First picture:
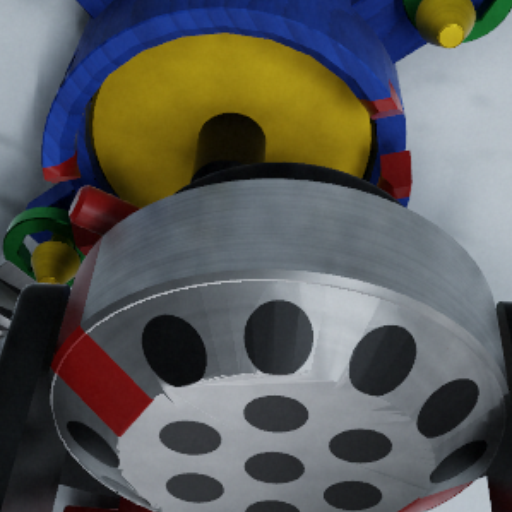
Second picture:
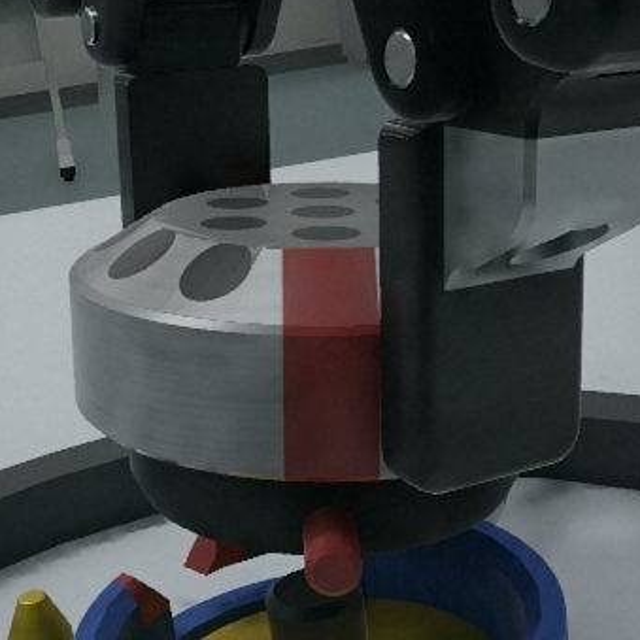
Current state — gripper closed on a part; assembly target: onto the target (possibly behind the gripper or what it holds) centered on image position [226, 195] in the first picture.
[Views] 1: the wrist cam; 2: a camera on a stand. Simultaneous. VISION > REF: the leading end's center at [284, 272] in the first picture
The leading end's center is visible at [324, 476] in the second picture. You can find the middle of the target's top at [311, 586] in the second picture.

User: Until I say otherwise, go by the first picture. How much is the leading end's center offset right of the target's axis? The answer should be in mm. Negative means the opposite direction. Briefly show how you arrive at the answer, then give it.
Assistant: Leading end at [284, 272], target at [226, 195]
Gap along the axis ≈ 8.3 mm
Pushed straight on, it lands at [285, 240]
Its miss has a component of 61.7 px right
Scale that way ≈ 6.11 px/mm
Offset = 61.7 / 6.11 = 10.1 mm
Answer: +10.1

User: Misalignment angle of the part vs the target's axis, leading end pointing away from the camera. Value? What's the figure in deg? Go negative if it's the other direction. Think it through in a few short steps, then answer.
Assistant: If it were straight, the part would be seen about 40° from end-on
It's seen about 47° from end-on
Its back end leans 47 - 40 = 7° away from the camera, so its leading end points toward the camera
Answer: -7

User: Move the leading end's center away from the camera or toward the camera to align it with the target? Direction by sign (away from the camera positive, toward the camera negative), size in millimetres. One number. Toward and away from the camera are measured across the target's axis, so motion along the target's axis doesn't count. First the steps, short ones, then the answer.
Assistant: The first picture: leading end at [284, 272], target at [226, 195]
The second picture: leading end at [324, 476], target at [311, 586]
Let g be the gap along the axis, d the offset away from the first picture's camera, and s the offset to the right in the first picture
s ≈ 10.1 mm
In the first picture it looks 11.3 mm out along the axis: 0.58 g + 0.81 d - 0.05 s = 11.3
In the second picture it looks 13.5 mm out along the axis: 0.87 g + 0.21 d + 0.45 s = 13.5
Solving: g = 8.2 mm, d = 8.7 mm
Answer: -8.7

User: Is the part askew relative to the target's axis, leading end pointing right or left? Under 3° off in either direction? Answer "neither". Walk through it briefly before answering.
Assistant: Leading end at [284, 272]
30 mm back along its center line: [276, 434]
If it were straight, that would be at [281, 418]
The difference has a component of 3.8 px left
At about 7.42 px/mm, that's 3.8 / 7.42 = 0.5 mm
Its back end leans asin(0.5 / 30) = 1° that way, so its leading end points right
Answer: neither
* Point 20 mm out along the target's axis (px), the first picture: [217, 276]
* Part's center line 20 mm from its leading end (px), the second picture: [323, 328]
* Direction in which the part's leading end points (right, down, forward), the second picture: [0.02, 0.97, 0.23]
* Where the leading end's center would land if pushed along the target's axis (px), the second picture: [331, 534]

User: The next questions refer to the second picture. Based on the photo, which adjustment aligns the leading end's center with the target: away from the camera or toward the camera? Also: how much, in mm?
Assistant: 12.8 mm toward

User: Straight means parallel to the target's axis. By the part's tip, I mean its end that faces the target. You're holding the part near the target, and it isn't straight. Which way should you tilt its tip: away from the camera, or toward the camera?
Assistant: away
